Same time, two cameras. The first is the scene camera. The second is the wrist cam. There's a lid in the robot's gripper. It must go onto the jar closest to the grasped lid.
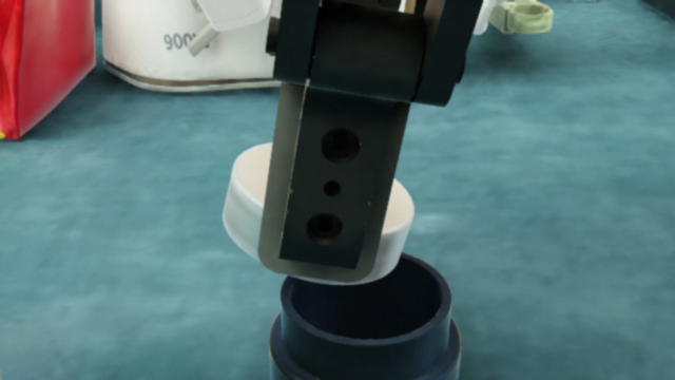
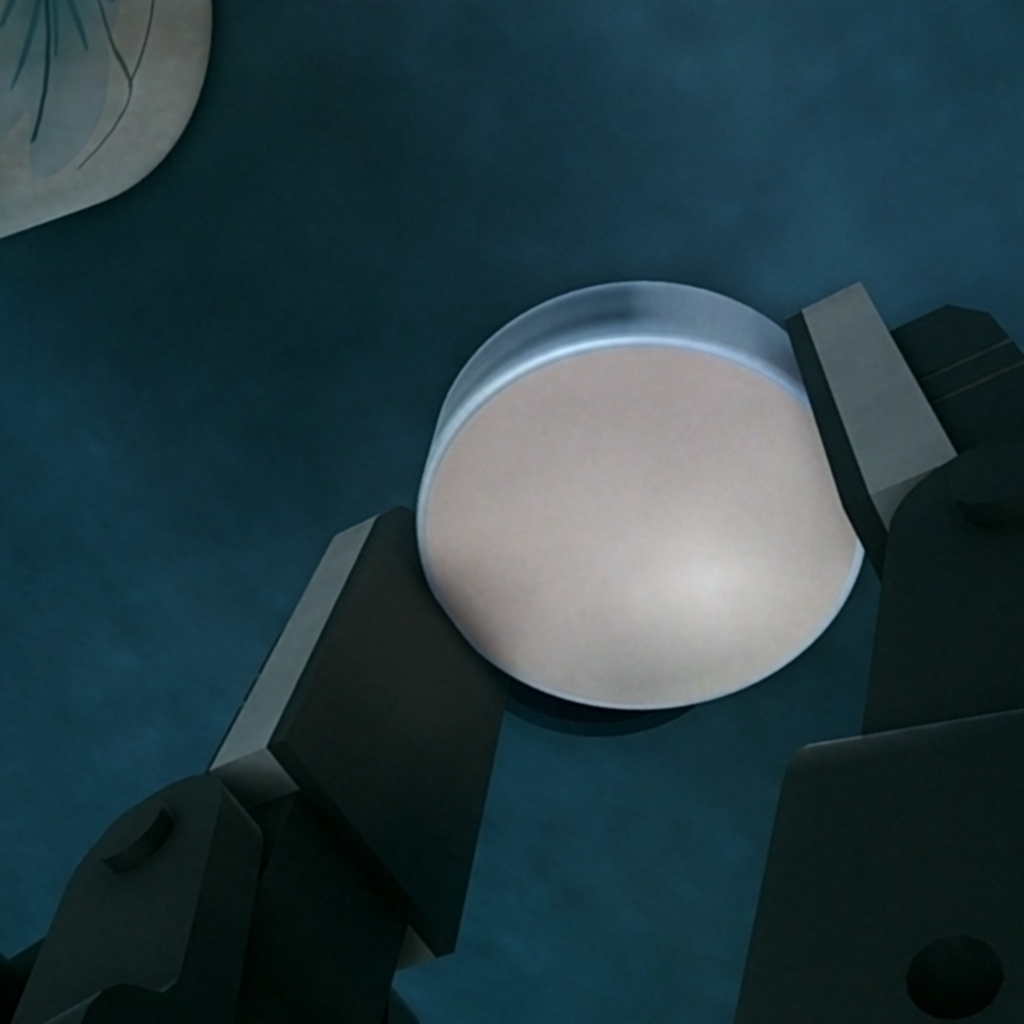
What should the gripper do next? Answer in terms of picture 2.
Tilt the lid's rear end 10° left and 10° to the near side, pivoting on its leading end. Shift the lid 17.2 mm to the far side. Then push it straight on.
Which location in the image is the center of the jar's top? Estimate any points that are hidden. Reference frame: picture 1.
[365, 291]
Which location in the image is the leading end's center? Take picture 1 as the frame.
[312, 231]
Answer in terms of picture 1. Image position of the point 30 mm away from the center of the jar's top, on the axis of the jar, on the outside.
[368, 162]
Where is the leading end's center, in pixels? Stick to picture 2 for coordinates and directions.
[635, 475]
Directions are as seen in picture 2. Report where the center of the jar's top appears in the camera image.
[584, 594]
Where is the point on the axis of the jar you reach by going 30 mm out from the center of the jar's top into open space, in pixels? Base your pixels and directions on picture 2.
[535, 734]
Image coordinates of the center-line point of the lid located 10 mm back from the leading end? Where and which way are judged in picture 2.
[637, 531]
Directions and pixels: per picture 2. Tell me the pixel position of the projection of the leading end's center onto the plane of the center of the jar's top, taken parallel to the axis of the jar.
[642, 454]
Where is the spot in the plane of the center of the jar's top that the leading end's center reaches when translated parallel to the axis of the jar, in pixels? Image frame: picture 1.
[312, 258]
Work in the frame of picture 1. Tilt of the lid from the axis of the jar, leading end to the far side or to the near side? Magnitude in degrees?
0°
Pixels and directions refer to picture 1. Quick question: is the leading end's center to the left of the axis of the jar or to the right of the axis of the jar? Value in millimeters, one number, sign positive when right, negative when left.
-11.6
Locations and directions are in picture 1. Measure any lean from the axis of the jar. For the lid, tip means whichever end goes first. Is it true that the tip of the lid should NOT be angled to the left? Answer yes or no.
yes
